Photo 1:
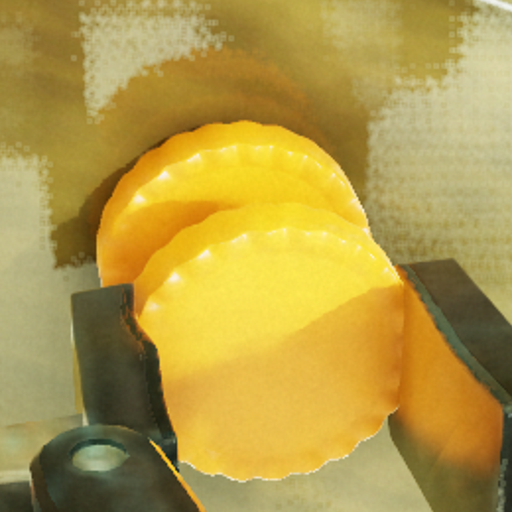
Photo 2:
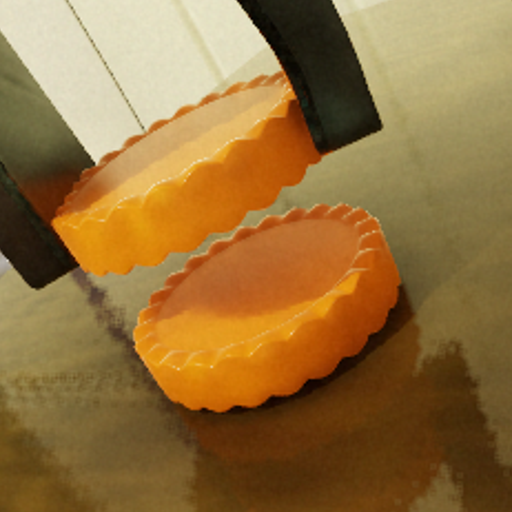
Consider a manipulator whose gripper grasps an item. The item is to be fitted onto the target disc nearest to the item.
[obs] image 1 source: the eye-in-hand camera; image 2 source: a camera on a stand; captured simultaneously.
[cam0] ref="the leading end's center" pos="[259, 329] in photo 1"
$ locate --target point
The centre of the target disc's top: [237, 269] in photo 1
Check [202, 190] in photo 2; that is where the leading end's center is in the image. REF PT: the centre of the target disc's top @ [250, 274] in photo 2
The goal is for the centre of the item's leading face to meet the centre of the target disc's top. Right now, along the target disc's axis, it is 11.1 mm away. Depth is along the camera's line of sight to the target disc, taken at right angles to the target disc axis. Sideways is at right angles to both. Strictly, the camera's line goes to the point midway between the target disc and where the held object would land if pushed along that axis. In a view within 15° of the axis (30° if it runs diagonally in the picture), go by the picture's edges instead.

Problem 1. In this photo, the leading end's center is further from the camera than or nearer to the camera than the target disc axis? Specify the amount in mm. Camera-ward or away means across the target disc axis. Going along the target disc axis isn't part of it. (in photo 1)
1.7 mm further
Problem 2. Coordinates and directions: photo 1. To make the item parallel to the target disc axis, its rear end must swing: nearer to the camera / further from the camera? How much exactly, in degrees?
1.0 degrees further
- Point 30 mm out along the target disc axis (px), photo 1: [287, 415]
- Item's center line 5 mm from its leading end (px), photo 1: [268, 352]
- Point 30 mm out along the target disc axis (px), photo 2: [119, 43]
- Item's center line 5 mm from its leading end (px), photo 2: [180, 153]
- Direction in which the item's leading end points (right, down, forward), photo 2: [0.49, 0.71, 0.51]
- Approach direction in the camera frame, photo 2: [0.47, 0.72, 0.50]
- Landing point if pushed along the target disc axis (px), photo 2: [246, 270]
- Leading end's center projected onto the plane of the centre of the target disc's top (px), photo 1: [242, 280]
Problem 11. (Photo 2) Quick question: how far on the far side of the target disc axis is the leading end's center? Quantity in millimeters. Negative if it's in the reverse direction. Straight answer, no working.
1.7
